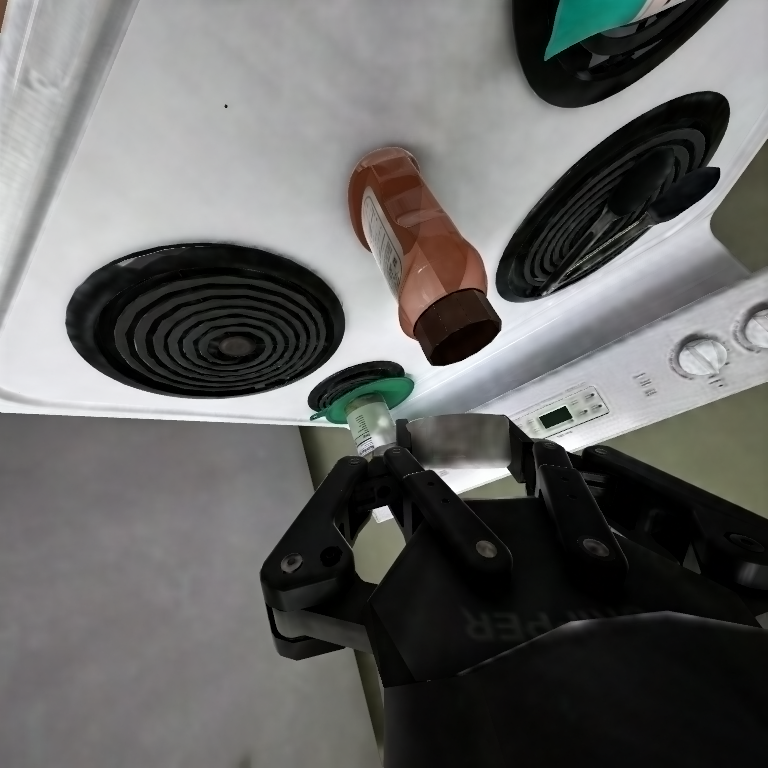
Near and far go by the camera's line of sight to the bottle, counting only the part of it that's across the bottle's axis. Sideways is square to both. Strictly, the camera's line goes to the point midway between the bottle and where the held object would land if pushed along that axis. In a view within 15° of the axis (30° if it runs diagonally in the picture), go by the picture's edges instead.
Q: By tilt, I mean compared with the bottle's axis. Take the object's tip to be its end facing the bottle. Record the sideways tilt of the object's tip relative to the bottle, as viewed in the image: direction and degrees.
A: Right, 19°

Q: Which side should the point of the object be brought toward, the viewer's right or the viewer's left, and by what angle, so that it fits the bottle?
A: The viewer's left, 19°

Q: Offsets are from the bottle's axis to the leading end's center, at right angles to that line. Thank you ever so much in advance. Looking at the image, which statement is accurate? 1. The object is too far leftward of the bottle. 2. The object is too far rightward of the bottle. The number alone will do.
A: 1
